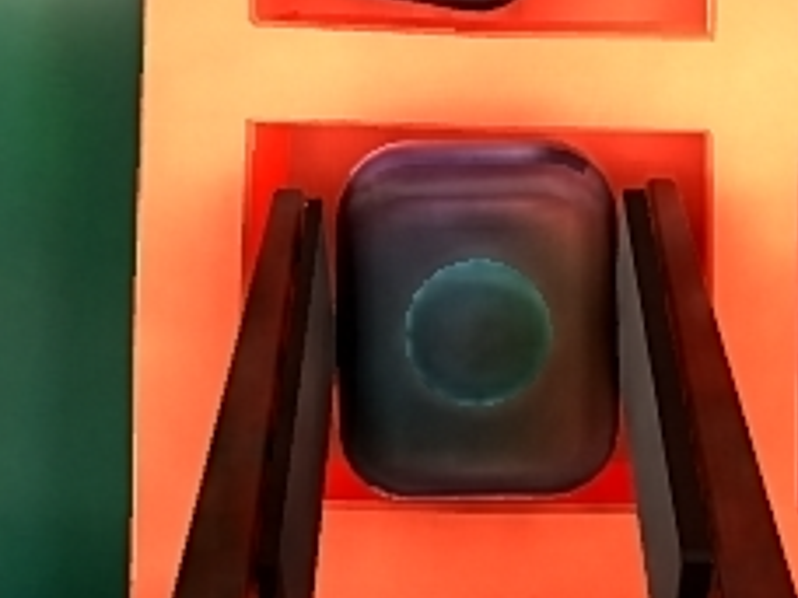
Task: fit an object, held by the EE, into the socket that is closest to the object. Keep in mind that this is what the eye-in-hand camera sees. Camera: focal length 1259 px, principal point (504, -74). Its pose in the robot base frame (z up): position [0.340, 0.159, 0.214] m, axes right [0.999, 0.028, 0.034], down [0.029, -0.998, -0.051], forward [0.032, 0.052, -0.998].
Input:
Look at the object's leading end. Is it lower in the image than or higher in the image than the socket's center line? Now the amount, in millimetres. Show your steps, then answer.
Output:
Leading end at (478, 303), socket at (479, 316)
Gap along the axis ≈ 2.3 mm
Pushed straight in, it lands at (477, 299)
Its miss has a component of 16.4 px up in the image
Scale that way ≈ 6.93 px/mm
Offset = 16.4 / 6.93 = 2.4 mm
Answer: higher, 2.4 mm

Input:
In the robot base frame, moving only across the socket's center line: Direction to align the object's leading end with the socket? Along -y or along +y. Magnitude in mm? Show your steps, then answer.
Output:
Move right ≈ 0.2 mm, along [1.00, 0.03, 0.00]
Move down in the image ≈ 2.4 mm, along [0.03, -1.00, 0.00]
y: 0.2 × 0.03 + 2.4 × -1.0 = -2.4 mm
Answer: -y, 2.4 mm

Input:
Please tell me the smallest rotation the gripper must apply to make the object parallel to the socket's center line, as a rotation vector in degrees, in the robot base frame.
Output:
[-4, 1, 0]

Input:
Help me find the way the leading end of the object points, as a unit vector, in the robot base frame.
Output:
[0.01, 0.07, -1.00]

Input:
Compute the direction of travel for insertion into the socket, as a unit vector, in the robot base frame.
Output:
[0.00, 0.00, -1.00]

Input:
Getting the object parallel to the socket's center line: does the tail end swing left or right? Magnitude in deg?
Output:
right, 1°

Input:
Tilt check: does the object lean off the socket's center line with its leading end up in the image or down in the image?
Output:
up

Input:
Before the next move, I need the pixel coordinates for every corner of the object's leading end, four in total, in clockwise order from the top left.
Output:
(342, 139), (610, 136), (612, 466), (345, 471)

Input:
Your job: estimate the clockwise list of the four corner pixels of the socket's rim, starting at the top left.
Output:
(253, 121), (714, 132), (707, 511), (238, 504)

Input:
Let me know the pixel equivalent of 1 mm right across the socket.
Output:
6.8

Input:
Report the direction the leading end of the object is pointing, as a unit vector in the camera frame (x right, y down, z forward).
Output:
[-0.02, -0.02, 1.00]

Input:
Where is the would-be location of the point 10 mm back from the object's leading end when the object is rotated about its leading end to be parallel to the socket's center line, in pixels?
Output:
(479, 321)

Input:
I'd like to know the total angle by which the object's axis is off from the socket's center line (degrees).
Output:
4°
